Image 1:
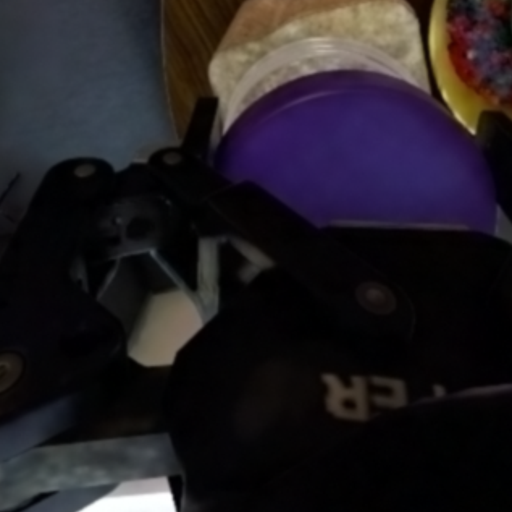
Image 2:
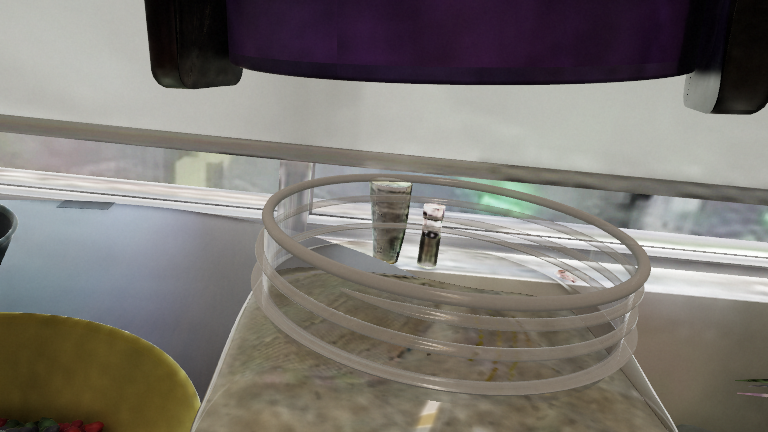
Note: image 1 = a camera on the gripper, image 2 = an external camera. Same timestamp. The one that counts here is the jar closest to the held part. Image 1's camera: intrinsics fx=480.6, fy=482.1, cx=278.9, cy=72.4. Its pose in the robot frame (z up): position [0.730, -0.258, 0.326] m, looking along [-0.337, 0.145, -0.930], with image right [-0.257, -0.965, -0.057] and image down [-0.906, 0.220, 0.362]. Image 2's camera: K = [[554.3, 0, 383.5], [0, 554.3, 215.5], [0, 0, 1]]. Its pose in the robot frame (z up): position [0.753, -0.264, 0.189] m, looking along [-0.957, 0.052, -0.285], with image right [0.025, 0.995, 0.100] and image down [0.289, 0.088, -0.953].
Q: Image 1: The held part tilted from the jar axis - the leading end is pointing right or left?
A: Left
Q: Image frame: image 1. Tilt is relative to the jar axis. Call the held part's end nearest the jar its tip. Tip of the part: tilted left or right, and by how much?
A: Left by 5°
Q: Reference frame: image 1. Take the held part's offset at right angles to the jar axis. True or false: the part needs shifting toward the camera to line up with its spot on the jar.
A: False
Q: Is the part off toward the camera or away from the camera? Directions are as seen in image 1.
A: toward the camera
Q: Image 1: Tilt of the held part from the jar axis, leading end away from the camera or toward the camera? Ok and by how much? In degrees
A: Away, 4°
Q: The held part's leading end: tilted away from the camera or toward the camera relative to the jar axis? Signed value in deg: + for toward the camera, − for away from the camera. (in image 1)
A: -4
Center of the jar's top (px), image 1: [327, 154]
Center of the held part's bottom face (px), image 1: [342, 205]
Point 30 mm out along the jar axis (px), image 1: [331, 198]
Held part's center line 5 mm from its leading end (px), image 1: [344, 213]
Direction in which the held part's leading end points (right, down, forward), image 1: [-0.02, -0.28, 0.96]
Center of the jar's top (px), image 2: [449, 216]
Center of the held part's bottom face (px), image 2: [453, 58]
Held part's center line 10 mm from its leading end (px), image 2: [456, 8]
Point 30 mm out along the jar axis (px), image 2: [467, 87]
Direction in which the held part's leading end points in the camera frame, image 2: [0.00, 0.94, 0.35]
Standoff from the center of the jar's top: 36 mm
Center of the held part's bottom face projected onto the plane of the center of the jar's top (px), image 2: [433, 216]
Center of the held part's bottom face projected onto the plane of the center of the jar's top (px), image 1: [336, 150]
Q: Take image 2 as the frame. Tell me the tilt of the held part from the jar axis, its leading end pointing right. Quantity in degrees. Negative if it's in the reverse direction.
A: 5
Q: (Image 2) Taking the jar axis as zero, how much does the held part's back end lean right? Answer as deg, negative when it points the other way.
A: -5
